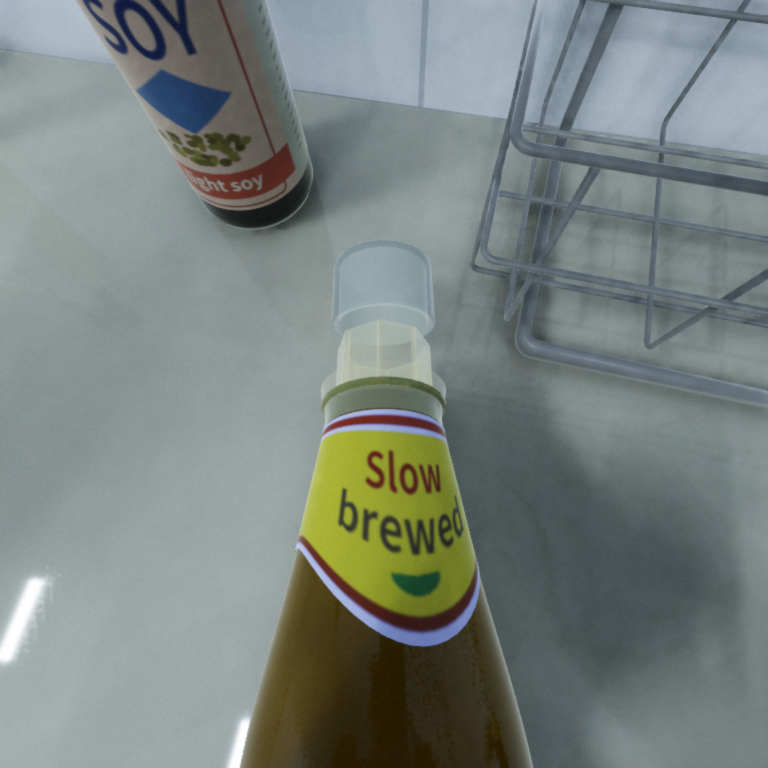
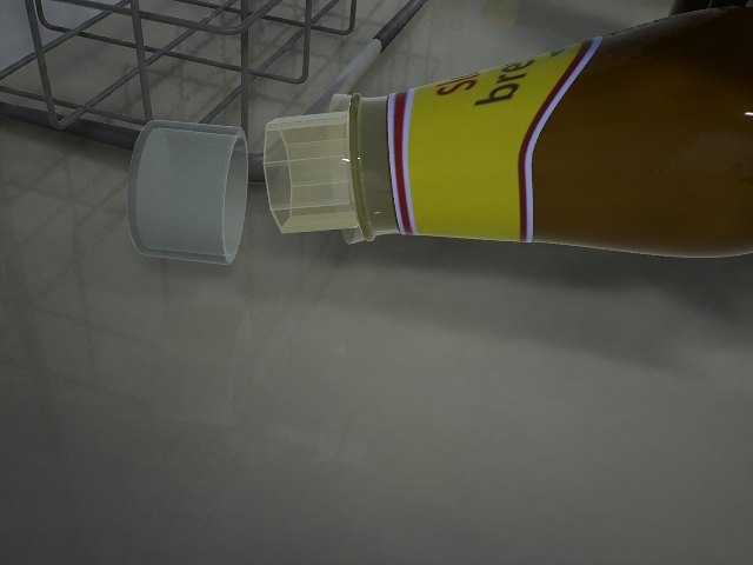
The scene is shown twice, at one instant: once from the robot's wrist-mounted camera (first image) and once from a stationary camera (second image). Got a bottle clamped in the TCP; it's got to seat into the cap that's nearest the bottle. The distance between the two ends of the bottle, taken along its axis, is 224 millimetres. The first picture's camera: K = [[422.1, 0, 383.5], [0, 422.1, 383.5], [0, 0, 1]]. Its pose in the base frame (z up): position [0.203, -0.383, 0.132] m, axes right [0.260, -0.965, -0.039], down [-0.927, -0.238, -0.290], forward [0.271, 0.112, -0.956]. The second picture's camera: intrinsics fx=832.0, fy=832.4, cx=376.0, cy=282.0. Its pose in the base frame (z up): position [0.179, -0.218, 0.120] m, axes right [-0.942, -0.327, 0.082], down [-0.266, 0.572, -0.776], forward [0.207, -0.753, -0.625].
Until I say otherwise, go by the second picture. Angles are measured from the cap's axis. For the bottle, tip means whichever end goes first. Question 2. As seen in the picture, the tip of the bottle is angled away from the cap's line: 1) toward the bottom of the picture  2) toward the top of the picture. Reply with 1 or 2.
1
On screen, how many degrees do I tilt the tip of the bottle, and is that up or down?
10.8°, up
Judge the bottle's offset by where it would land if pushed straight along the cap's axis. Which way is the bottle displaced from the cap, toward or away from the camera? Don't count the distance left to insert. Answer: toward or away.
toward
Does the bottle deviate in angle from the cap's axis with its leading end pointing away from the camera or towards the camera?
away
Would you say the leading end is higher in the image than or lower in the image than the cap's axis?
higher
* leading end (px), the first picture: (383, 347)
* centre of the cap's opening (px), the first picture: (383, 326)
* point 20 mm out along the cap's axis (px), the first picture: (383, 388)
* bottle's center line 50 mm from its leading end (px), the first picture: (384, 528)
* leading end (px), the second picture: (278, 175)
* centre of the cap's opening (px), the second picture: (235, 197)
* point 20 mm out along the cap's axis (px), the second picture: (321, 205)
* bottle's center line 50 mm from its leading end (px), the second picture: (500, 154)
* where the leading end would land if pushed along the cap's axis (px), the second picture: (235, 171)
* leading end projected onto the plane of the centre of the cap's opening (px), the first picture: (383, 316)
